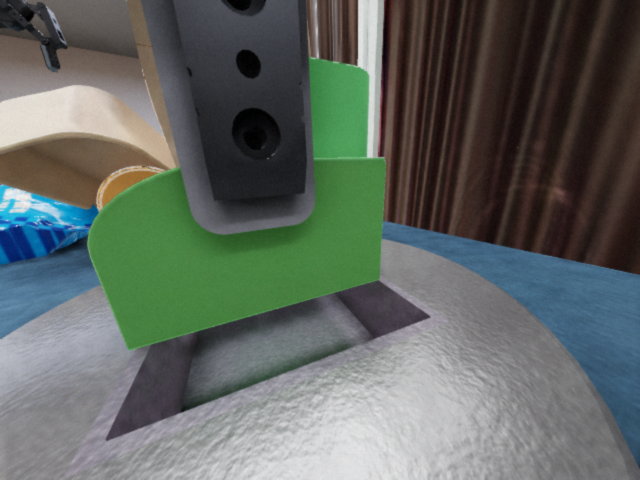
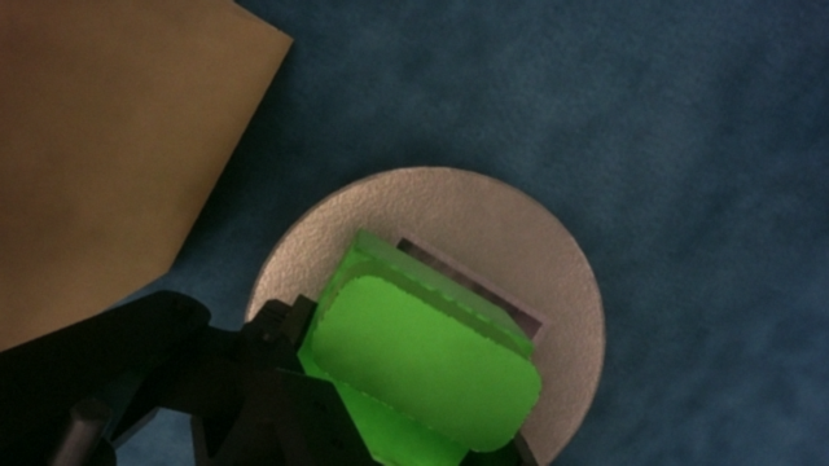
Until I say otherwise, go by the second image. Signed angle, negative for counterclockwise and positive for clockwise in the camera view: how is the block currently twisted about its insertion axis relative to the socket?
-1.5°
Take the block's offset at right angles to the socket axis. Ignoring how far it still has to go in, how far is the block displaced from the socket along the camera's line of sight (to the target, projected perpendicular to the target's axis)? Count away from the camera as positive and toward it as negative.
-7.5 mm
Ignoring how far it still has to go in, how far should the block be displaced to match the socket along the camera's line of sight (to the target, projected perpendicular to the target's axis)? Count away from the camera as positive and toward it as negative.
+7.5 mm
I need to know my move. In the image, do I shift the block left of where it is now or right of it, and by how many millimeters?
Right of it, 13.4 mm
